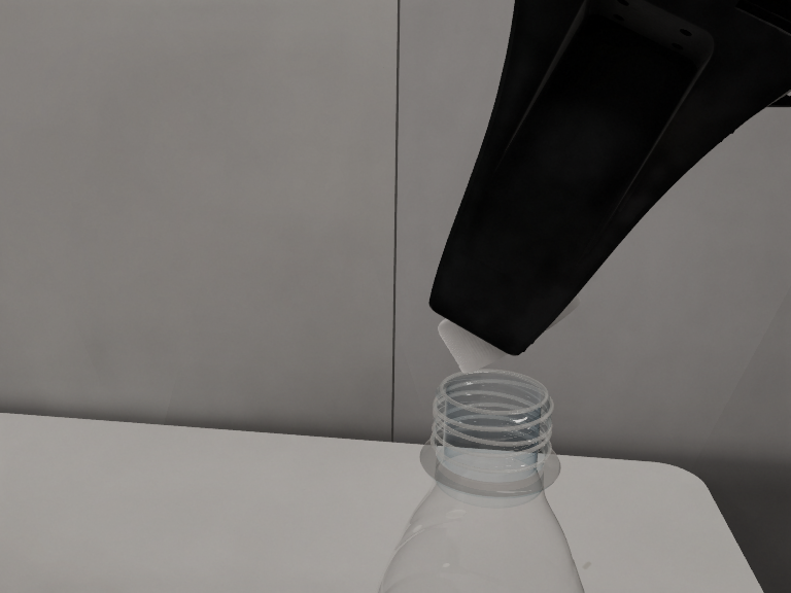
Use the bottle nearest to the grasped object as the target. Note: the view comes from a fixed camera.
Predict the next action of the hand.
Tilt the grasped object's top 35.6° to the right and 10.9° toward the viewer, pivoting on its bottom. Move the grasped object 5 mm to the left and 6 mm toward the viewer. Then push it straight on.

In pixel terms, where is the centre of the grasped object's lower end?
(520, 336)

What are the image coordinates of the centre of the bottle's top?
(493, 388)

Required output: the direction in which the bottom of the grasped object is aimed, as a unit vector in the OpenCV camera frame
[0.53, 0.85, -0.02]

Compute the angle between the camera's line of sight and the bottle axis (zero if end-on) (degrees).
66.9

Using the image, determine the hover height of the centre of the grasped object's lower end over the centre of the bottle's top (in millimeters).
11

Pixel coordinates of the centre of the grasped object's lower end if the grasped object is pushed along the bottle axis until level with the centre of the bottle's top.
(517, 381)
